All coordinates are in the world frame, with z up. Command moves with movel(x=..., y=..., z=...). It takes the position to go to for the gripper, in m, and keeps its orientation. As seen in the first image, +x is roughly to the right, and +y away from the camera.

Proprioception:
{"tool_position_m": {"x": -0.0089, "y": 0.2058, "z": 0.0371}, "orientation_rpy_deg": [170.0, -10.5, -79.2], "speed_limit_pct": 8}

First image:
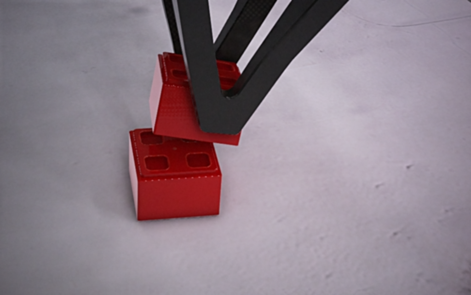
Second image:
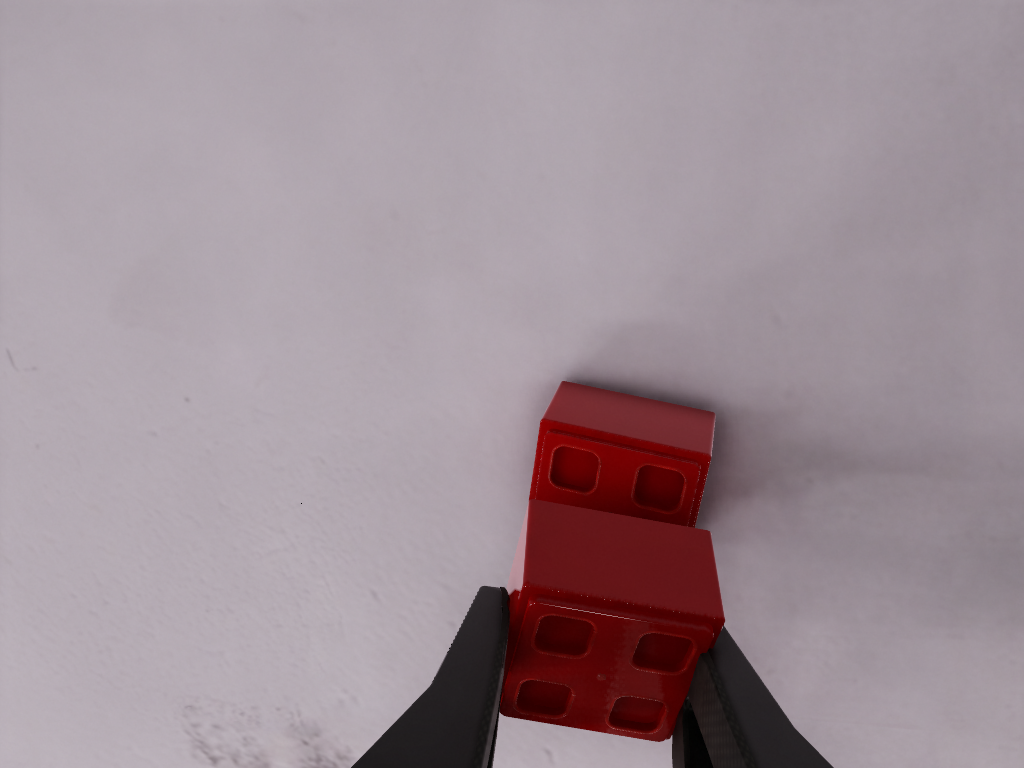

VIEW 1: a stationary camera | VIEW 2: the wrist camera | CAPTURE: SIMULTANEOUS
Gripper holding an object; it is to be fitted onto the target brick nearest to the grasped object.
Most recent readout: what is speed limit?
8%
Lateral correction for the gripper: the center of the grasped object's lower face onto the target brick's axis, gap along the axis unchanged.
movel(x=-0.0151, y=0.2039, z=0.0371)
